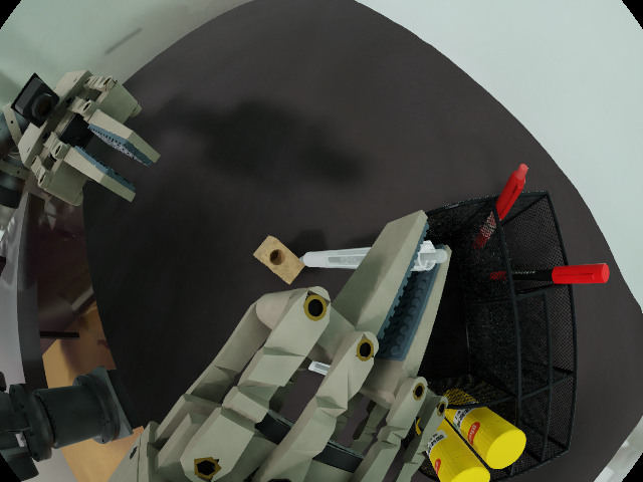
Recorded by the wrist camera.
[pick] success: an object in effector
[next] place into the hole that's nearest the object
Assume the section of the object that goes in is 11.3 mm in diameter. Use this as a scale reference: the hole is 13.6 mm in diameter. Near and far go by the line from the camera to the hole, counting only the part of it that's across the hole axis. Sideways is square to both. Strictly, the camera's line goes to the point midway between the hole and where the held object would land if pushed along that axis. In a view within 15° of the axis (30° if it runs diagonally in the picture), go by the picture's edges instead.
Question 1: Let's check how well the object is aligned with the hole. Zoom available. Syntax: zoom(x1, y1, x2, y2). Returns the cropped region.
zoom(240, 210, 350, 320)
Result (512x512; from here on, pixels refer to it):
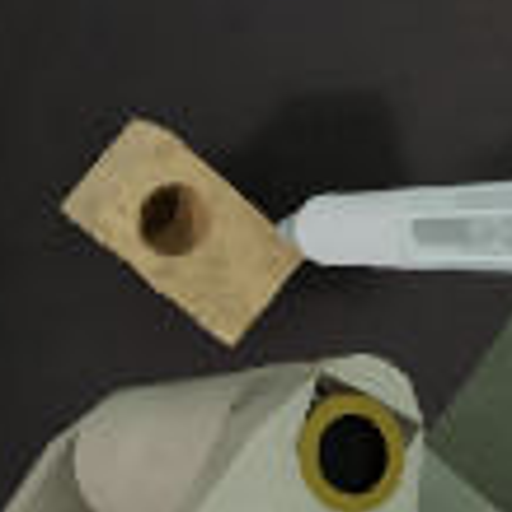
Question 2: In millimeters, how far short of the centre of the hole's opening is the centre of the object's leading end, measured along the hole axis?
8.1 mm
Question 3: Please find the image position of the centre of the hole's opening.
(174, 220)
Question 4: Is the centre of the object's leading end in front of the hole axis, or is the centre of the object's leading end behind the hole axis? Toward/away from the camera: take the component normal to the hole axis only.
behind
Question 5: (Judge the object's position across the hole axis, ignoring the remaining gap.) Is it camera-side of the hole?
No.
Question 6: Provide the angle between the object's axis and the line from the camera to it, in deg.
21
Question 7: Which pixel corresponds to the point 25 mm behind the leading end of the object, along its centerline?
(343, 229)
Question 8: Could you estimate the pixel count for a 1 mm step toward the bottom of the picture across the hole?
5.5
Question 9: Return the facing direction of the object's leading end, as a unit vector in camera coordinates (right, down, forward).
[-0.42, 0.07, 0.90]
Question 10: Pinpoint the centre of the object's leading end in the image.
(288, 230)
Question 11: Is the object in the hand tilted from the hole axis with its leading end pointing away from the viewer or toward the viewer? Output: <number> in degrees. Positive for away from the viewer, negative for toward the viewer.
8
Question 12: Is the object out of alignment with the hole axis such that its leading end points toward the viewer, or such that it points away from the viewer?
away
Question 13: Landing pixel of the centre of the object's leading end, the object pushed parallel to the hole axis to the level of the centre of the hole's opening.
(270, 221)
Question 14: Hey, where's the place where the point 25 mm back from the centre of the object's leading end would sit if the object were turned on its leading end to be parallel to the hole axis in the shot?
(350, 259)
